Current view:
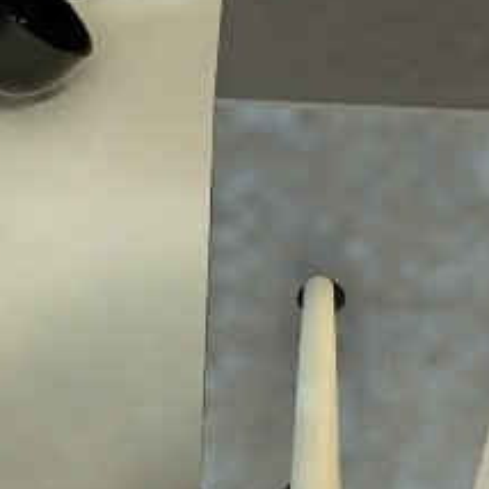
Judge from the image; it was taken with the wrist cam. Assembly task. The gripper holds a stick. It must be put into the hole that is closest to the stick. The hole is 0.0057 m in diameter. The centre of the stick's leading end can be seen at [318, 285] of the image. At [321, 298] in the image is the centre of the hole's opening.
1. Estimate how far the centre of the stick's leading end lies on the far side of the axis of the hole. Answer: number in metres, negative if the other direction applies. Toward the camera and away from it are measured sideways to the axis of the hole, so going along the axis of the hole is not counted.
-0.002
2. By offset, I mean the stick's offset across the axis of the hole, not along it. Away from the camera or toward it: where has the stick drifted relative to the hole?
Toward it
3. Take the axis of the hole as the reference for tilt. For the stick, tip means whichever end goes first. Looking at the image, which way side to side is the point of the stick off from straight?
Right
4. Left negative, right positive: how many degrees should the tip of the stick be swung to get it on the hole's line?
-2°
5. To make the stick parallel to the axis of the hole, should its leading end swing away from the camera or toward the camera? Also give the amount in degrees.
1° toward
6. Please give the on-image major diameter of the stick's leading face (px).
29
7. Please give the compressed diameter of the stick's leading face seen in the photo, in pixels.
22
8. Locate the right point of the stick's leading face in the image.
[333, 285]
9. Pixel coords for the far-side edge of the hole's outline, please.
[321, 316]
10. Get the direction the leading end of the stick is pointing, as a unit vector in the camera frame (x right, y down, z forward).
[0.09, -0.66, 0.75]
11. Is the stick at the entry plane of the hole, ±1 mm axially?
Yes
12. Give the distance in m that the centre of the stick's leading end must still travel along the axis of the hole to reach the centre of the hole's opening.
0.000 m
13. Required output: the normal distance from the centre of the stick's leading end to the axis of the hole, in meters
0.002
